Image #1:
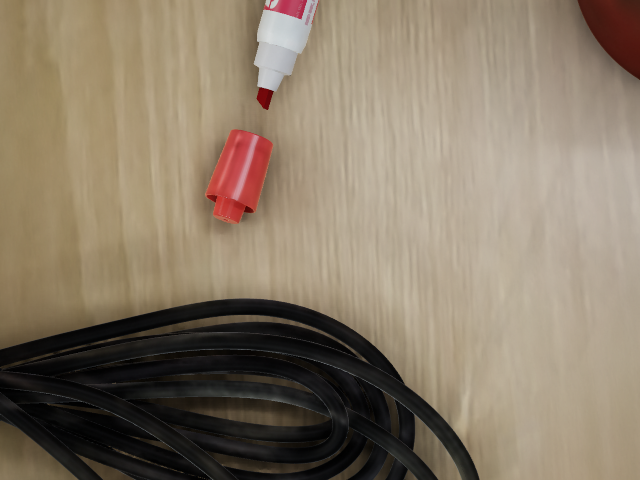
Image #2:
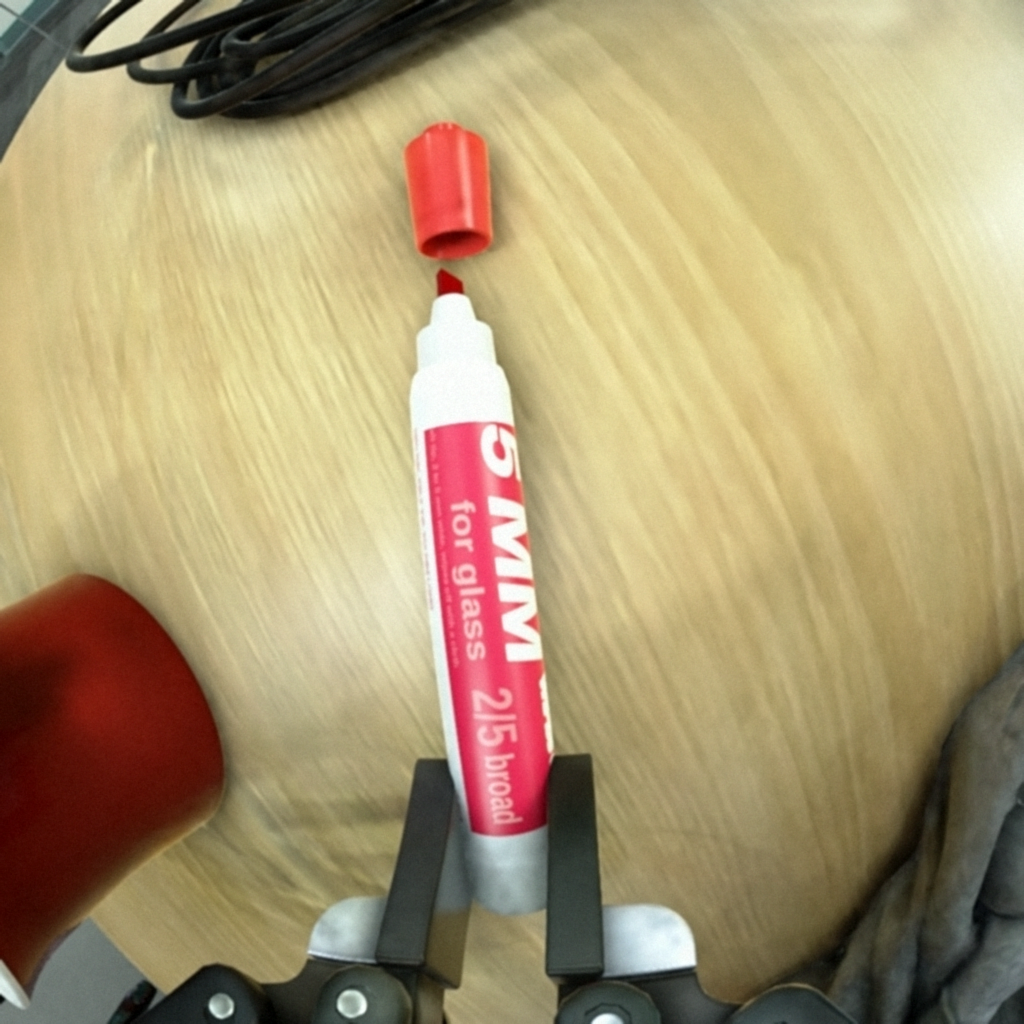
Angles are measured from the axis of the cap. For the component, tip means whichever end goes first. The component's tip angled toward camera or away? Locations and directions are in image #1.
away
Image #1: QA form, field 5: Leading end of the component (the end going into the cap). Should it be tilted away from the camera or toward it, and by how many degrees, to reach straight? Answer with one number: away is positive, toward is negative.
-10°
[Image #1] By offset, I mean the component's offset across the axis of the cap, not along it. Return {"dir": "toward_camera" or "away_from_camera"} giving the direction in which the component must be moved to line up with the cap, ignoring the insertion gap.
{"dir": "away_from_camera"}
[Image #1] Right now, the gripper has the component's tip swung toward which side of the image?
Right
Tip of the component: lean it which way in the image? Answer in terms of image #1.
Left
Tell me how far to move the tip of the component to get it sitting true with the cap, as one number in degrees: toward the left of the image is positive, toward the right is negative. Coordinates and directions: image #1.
2°
